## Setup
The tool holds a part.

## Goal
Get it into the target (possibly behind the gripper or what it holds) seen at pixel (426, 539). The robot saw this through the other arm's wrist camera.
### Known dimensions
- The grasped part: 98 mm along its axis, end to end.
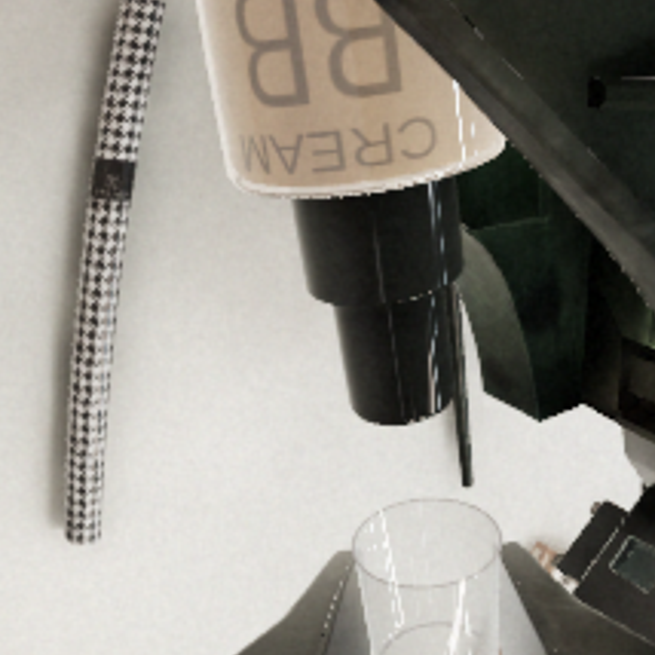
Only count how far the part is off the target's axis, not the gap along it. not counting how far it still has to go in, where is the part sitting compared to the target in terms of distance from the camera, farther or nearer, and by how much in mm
farther, 13.0 mm

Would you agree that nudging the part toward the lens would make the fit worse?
No

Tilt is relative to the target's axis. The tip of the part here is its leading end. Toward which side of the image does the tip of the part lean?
Right

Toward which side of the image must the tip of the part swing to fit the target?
Left

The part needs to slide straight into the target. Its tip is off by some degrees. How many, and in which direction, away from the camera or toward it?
3 degrees, away from the camera.

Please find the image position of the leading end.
[403, 401]

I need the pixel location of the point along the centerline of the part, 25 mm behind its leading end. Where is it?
[380, 246]

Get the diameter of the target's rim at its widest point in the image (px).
144

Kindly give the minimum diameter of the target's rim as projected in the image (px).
85

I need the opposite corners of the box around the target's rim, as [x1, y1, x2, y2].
[355, 499, 498, 585]

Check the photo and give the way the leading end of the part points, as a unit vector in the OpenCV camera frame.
[0.09, 0.82, 0.57]

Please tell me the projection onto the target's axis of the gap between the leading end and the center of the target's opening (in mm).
16.6

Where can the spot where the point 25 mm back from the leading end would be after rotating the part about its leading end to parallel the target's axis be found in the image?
[390, 243]

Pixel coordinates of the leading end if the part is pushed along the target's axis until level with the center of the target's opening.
[410, 492]
